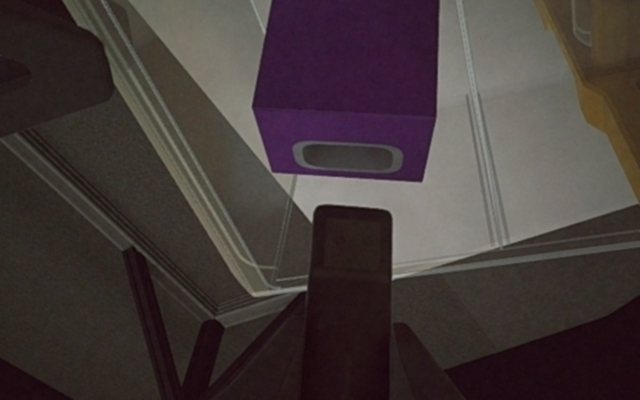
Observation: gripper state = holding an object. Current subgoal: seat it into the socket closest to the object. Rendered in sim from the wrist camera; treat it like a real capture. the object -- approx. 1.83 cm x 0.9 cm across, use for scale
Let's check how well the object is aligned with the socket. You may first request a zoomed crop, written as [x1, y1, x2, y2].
[180, 60, 520, 400]
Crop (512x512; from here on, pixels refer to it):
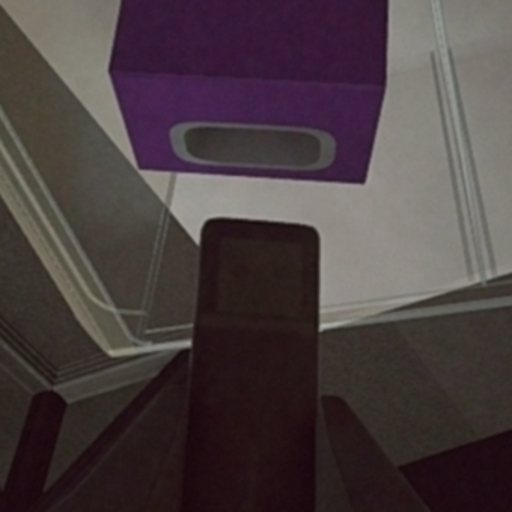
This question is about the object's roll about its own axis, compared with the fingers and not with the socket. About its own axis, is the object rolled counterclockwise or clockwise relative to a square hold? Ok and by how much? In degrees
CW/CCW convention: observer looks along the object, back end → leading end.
clockwise, 5°
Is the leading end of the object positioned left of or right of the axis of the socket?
right
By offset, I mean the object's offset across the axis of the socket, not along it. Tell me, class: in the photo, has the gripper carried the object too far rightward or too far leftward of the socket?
It has carried it too far rightward.
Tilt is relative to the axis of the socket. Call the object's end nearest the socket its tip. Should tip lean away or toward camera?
toward
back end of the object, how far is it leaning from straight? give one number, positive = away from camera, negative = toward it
-4°
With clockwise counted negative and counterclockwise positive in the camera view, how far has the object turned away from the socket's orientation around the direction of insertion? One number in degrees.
-7°
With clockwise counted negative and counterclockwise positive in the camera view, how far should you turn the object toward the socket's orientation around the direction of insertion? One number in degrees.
+7°
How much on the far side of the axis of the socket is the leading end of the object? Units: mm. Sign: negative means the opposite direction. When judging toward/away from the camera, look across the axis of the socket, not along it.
11.8
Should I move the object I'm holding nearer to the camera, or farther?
I should move it nearer.
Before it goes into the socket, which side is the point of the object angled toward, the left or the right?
It's angled toward the left.
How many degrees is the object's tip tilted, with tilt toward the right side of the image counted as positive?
-2°
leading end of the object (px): (259, 230)
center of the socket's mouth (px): (252, 147)
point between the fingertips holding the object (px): (251, 426)
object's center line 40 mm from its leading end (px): (248, 499)
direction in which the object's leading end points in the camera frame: [0.07, -0.88, 0.47]
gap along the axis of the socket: 7.9 mm
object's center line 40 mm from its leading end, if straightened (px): (235, 501)
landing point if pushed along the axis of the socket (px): (264, 184)
